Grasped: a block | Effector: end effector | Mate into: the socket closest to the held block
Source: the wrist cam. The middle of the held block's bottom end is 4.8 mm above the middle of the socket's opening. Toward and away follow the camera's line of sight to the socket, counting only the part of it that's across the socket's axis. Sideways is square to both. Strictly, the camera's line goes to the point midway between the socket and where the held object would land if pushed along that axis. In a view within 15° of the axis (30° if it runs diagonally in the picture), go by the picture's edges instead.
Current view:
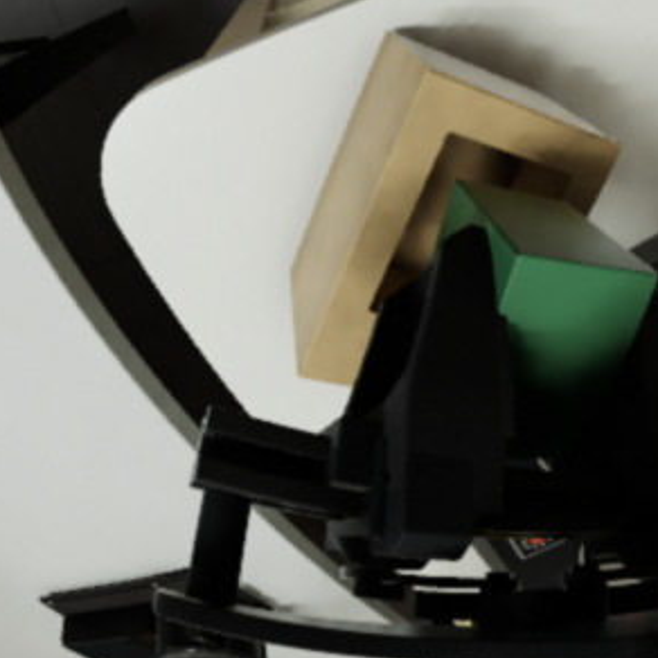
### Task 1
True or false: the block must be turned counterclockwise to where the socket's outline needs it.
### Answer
False

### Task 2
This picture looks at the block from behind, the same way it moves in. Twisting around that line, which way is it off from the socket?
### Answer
Counterclockwise.

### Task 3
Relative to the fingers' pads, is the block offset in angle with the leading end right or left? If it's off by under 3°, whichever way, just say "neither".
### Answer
neither

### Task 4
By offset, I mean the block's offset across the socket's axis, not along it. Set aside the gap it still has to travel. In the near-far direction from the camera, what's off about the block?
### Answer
It's too far from the camera.

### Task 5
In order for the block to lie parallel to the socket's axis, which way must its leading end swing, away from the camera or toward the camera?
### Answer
toward

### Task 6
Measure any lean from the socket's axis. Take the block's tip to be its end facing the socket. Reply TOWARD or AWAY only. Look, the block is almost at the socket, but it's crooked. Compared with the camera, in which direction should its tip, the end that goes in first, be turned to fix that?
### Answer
TOWARD

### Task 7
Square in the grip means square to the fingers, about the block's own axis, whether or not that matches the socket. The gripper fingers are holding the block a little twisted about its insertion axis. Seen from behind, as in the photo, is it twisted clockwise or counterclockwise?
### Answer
Counterclockwise

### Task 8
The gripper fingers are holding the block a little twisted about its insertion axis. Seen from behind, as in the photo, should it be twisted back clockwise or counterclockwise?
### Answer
Clockwise
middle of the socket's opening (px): [471, 245]
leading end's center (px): [485, 273]
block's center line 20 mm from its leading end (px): [516, 319]
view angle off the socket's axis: 35°
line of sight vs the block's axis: 31°
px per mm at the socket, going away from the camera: 3.8
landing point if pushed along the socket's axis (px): [478, 261]
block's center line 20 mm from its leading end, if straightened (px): [520, 328]
